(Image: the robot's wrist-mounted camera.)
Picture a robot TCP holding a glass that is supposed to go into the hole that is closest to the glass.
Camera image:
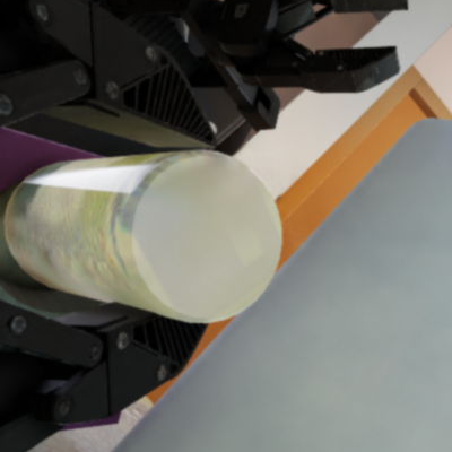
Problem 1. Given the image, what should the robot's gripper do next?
Swing the glass's back end 2.8° left and 10.9° down in the image, pivoting on its leading end. Move the glass 7.4 mm left and 12.4 mm down in the image. Then guide it straight in.
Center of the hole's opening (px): (73, 251)
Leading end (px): (87, 228)
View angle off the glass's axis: 15.8°
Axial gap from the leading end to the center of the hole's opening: 6.9 mm
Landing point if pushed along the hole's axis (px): (83, 225)
